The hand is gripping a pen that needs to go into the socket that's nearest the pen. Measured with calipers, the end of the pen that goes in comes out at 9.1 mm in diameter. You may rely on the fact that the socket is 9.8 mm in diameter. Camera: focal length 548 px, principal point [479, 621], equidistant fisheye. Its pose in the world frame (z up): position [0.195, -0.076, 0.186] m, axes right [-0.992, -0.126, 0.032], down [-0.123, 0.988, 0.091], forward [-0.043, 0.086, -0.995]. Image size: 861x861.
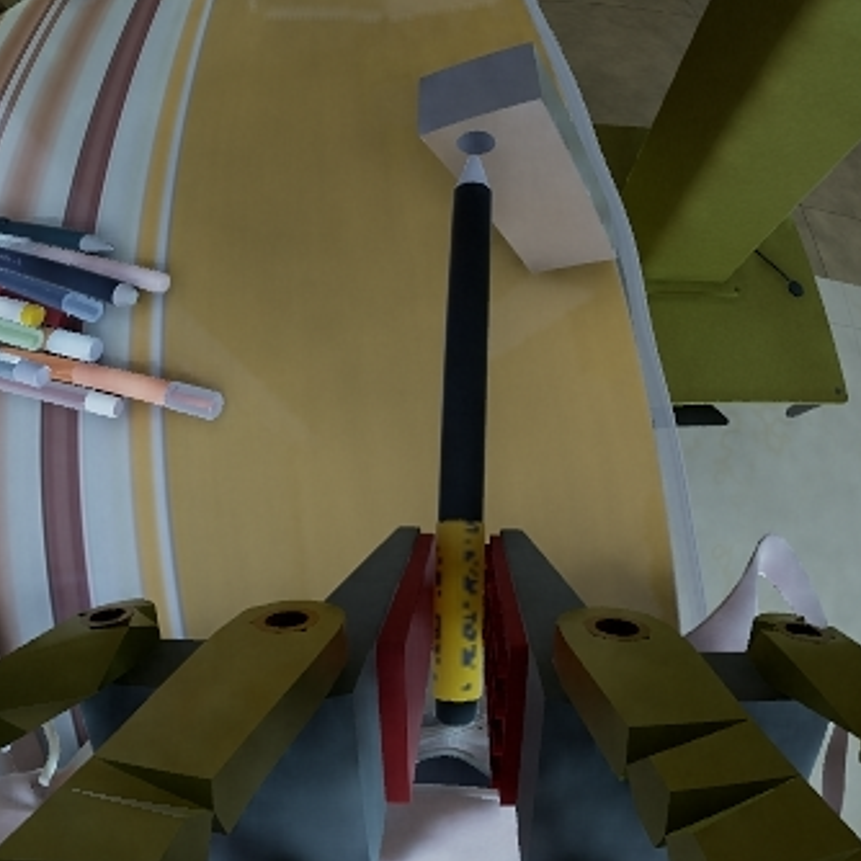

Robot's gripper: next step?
Swing the pen's rear end 4° right, pivoting on its leading end. Move the pen 1 mm right and 3 mm away from the camera. Then slide it straight in.

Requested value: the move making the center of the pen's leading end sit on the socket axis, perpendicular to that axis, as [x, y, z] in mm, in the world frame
[-0.8, -0.1, -3.2]

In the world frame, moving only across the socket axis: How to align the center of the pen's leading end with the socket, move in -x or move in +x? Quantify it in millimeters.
1 mm -x

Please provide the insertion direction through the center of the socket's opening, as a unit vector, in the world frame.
[0.17, -0.99, 0.00]

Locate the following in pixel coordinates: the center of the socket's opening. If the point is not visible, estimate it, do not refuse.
[476, 143]

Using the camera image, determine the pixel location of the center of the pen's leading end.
[474, 155]

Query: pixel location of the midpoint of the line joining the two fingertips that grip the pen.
[458, 588]

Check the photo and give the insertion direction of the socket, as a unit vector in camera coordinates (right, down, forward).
[-0.04, -0.99, -0.09]

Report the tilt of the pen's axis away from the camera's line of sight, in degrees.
46

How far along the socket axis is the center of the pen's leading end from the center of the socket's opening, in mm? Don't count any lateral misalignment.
8 mm

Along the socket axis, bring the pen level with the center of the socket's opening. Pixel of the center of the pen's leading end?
[473, 135]

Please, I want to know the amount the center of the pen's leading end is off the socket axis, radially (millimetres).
3
